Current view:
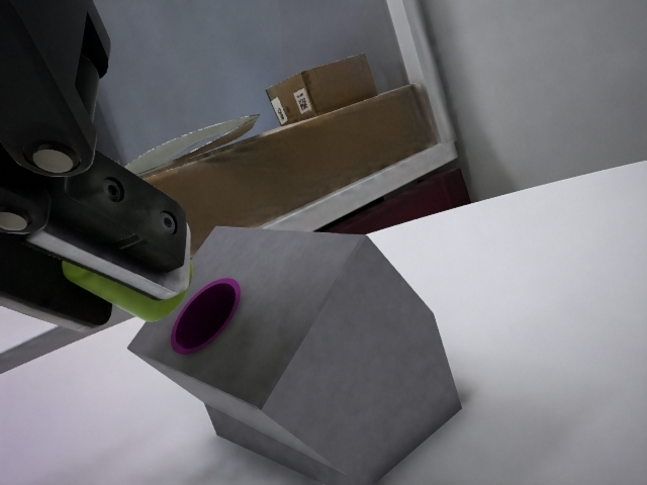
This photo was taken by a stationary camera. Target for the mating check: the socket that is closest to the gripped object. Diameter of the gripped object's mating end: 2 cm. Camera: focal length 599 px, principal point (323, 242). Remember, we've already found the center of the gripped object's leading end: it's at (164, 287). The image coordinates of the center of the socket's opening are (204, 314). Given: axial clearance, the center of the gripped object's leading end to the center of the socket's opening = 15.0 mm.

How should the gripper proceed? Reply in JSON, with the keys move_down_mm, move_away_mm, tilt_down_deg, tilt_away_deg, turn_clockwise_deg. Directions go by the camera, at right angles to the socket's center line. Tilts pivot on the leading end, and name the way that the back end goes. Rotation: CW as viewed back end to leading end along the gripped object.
{"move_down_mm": -1.0, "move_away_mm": 1.7, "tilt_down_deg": -7, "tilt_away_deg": 9, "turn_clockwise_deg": 0}
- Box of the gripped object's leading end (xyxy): [137, 253, 193, 322]
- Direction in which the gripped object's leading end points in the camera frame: [0.55, 0.49, 0.68]
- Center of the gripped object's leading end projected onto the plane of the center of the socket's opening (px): (205, 319)
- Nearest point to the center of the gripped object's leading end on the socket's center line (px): (165, 282)
